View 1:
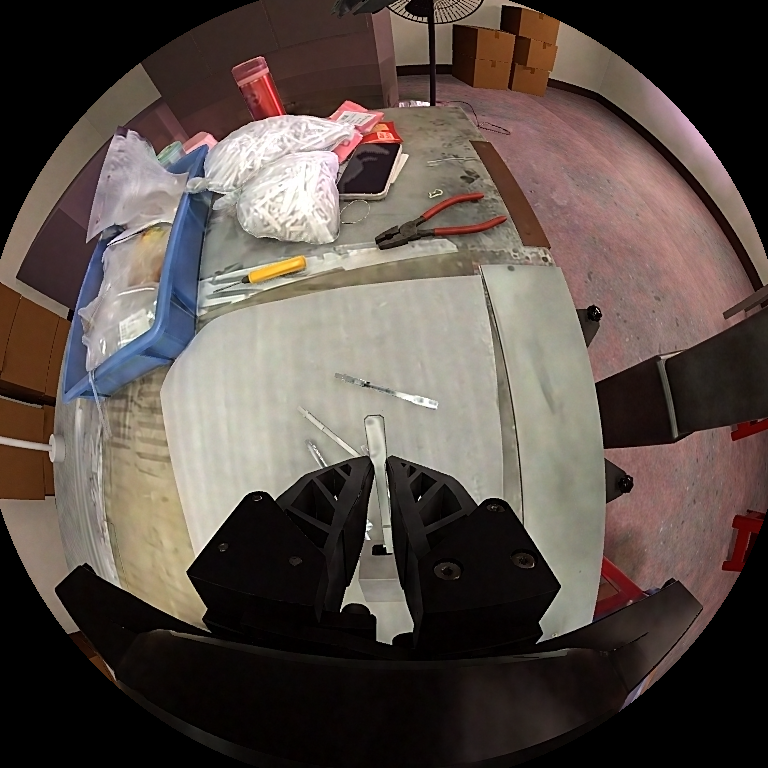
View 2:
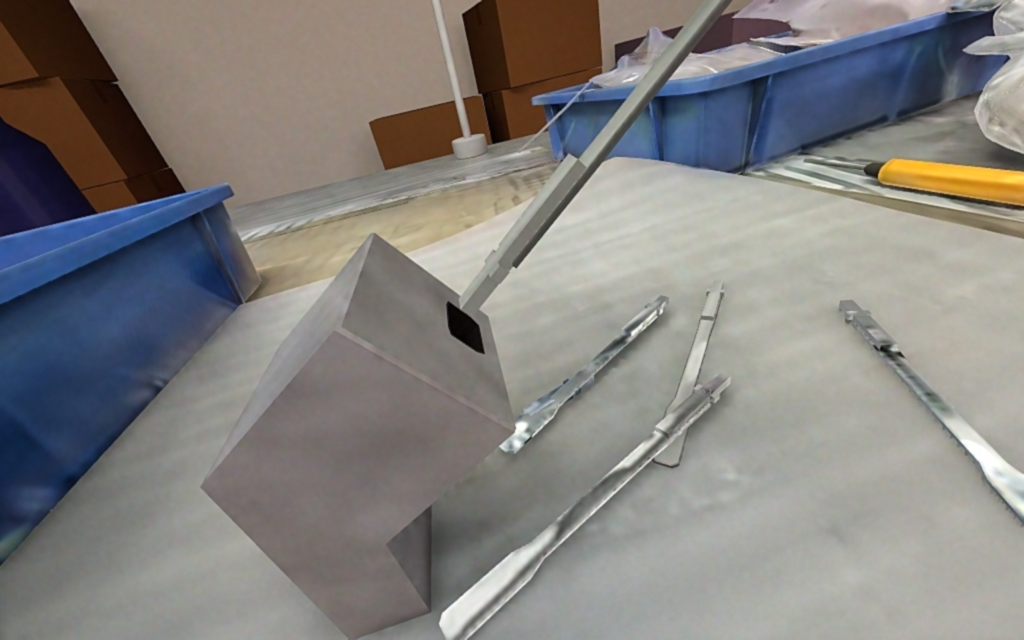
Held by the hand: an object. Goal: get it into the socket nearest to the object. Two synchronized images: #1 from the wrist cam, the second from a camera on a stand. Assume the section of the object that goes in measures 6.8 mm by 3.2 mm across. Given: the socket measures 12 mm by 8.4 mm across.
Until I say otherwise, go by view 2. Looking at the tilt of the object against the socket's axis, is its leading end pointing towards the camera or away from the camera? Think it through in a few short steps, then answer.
If it were straight, the object would be seen about 71° from end-on
It's seen about 68° from end-on
Its tail end leans 71 - 68 = 3° towards the camera, so its leading end points away from the camera
Answer: Away
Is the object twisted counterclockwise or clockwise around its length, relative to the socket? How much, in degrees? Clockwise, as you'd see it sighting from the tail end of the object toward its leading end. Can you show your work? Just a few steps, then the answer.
Across its leading end, its midline runs from x=459, y=304 to x=471, y=310
Matched to the socket, that would run from x=459, y=304 to x=471, y=311
So it's rolled about 2° counterclockwise
Answer: 2° counterclockwise
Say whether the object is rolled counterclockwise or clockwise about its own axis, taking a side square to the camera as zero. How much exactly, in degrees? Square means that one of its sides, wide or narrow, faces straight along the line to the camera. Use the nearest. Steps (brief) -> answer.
Across its leading end, its midline runs from x=459, y=304 to x=471, y=310
Square to the camera, that would run from x=459, y=302 to x=471, y=312
So it's rolled about 23° counterclockwise
Answer: 23° counterclockwise
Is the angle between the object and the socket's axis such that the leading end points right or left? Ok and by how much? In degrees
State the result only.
5° right
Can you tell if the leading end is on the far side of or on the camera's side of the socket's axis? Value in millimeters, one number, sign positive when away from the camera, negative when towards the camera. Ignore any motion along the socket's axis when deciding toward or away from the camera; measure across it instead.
-7.1
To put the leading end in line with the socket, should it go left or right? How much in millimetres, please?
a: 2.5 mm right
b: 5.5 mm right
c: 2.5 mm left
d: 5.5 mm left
a
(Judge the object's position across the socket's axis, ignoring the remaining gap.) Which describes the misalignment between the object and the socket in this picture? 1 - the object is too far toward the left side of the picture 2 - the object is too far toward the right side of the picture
1
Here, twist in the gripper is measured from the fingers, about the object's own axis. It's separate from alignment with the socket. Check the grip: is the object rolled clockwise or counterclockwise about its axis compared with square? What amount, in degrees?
3° counterclockwise
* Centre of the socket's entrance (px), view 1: x=382, y=549
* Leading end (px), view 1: x=389, y=551
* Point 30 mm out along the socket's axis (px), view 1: x=377, y=521
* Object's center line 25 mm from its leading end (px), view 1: x=387, y=531
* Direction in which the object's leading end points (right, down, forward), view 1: [0.07, 0.89, 0.46]
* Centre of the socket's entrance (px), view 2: x=464, y=327
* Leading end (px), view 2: x=465, y=307
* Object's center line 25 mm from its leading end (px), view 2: x=555, y=194
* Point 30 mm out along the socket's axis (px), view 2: x=572, y=217
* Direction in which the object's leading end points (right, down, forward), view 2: [-0.61, 0.72, 0.33]
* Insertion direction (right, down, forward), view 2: [-0.69, 0.67, 0.27]
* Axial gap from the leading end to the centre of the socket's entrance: 5.6 mm
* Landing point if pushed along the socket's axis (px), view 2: x=445, y=328
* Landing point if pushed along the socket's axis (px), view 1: x=390, y=555
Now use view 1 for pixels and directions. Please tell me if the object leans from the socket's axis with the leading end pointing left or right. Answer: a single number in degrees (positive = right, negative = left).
0
